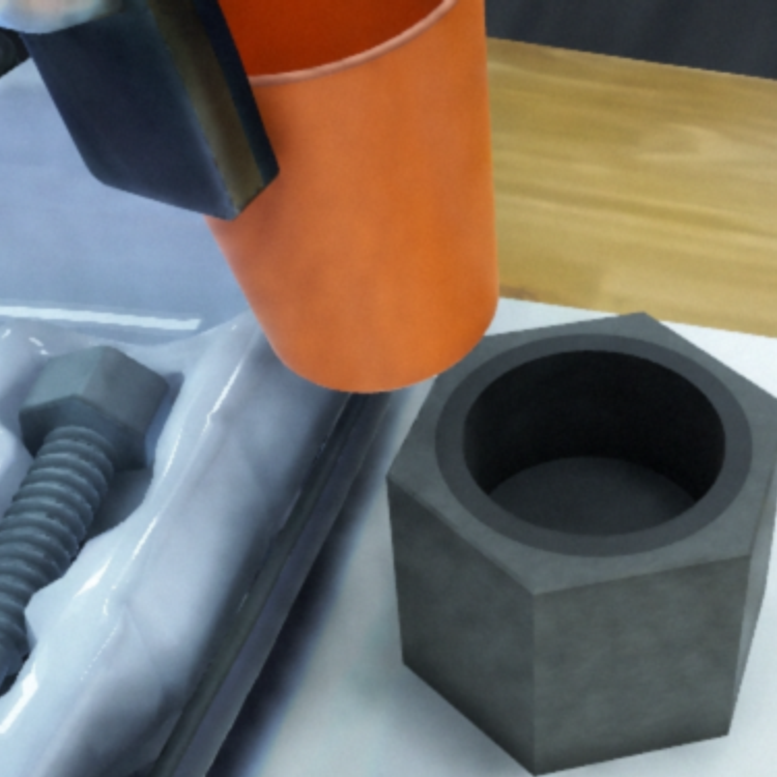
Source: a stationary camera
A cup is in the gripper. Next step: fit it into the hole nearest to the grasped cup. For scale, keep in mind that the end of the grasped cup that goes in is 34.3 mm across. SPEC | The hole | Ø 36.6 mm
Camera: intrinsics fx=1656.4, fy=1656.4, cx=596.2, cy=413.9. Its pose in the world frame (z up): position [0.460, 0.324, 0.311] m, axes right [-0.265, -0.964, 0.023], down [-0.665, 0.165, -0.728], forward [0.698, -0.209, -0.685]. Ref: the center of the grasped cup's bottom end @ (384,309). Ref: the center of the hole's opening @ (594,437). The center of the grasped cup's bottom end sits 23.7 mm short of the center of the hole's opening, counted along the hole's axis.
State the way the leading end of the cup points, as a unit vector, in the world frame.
[0.06, -0.14, -0.99]

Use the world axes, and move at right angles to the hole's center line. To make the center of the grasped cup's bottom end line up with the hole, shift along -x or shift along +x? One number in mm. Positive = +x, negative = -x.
-5.6

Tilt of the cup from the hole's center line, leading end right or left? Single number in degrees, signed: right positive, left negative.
7

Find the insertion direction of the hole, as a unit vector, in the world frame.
[0.00, 0.00, -1.00]

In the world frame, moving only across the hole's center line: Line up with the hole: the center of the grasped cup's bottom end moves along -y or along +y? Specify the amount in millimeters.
-y, 26.7 mm

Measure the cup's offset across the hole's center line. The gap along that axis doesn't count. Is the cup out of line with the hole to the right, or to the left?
left

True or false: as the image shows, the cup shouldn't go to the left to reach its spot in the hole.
True

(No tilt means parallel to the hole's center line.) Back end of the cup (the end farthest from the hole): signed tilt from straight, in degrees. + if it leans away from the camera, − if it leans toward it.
-5°

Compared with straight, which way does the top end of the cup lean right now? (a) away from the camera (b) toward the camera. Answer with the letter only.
b

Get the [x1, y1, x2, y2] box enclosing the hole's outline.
[462, 350, 725, 535]

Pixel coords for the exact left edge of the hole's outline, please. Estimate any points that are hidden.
(460,441)

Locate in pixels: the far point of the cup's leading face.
(385,230)

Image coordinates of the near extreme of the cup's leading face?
(382,396)

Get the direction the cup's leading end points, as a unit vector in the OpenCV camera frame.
[0.09, 0.66, 0.75]

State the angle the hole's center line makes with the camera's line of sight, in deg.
46 degrees

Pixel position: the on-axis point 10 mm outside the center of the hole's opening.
(595,383)

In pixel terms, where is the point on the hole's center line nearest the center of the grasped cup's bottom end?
(598,304)

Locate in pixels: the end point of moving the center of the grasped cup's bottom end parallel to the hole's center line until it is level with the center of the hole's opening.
(395,442)
